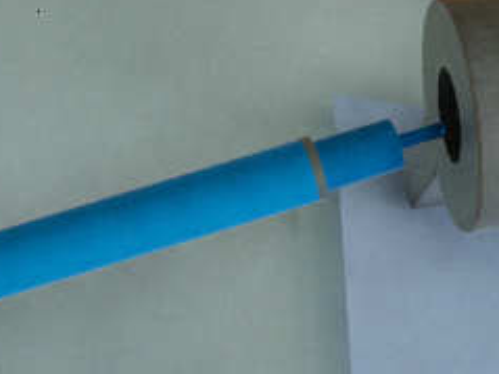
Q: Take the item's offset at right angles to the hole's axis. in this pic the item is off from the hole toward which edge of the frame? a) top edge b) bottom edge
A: b
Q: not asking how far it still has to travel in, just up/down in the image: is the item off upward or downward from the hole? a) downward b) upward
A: a
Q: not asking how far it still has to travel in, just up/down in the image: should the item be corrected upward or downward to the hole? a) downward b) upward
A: b
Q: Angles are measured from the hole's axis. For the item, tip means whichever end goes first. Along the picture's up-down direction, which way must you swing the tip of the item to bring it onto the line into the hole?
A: Downward
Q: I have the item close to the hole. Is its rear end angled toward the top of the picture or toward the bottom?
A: Bottom
